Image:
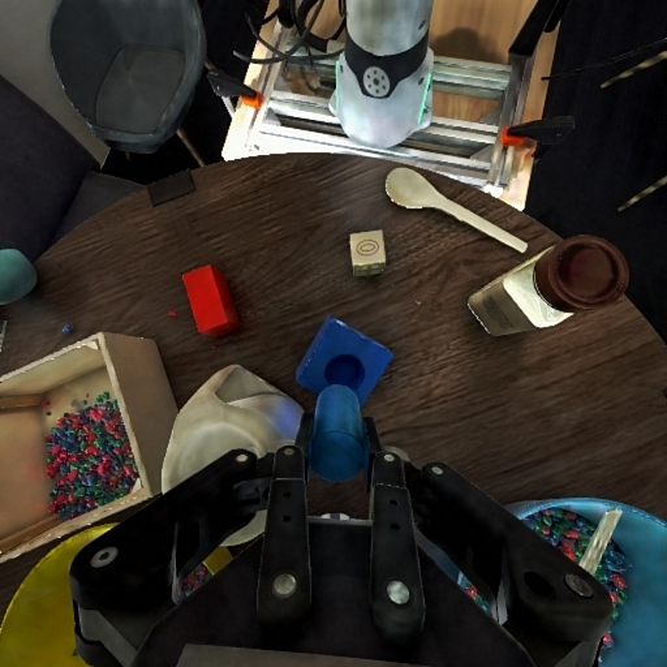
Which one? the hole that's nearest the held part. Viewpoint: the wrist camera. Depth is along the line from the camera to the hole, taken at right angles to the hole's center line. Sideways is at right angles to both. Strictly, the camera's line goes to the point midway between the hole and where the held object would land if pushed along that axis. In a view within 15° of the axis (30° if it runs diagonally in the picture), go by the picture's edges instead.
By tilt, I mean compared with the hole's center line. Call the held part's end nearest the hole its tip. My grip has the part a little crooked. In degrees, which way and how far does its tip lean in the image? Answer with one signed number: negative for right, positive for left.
-8°
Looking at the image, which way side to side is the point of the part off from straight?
Right
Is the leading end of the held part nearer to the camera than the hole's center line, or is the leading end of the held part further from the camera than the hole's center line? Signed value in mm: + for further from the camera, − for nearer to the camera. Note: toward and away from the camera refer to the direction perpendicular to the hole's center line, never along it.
9.9
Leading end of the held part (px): (337, 403)
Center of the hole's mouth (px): (344, 374)
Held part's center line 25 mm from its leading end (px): (337, 421)
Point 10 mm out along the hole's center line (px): (346, 378)
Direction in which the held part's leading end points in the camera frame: [0.03, -0.21, 0.98]
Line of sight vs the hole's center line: 21 degrees
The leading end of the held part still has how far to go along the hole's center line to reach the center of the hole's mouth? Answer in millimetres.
Hard to tell at this size: roughly 2 to 26 mm. A closer look would settle it.
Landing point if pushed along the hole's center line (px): (334, 391)
